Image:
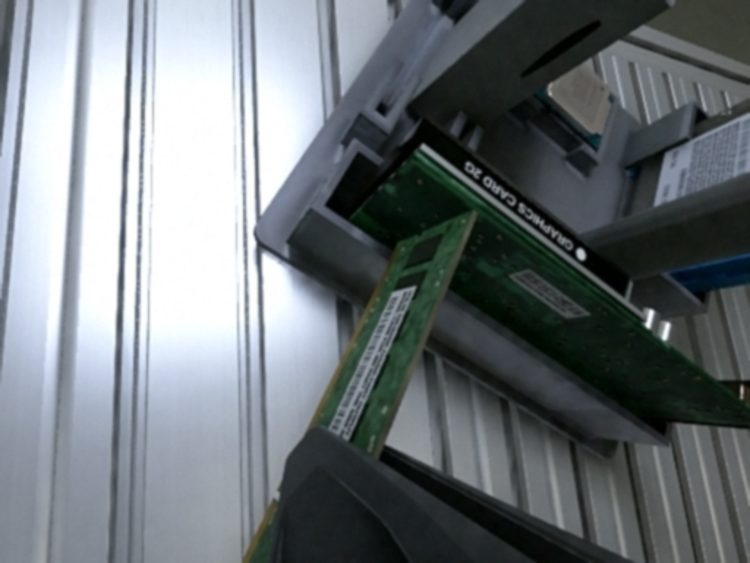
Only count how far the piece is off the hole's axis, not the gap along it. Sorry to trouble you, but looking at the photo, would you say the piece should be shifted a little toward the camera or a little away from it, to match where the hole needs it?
away

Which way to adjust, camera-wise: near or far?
Far.

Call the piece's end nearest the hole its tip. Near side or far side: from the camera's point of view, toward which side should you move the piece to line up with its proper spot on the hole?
Far side

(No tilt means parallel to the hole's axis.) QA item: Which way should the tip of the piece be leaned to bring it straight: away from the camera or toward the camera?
The tip should be leaned 2° toward the camera.

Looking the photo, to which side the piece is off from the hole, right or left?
Left

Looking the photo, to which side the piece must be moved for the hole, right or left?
Right

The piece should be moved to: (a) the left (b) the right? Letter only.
b
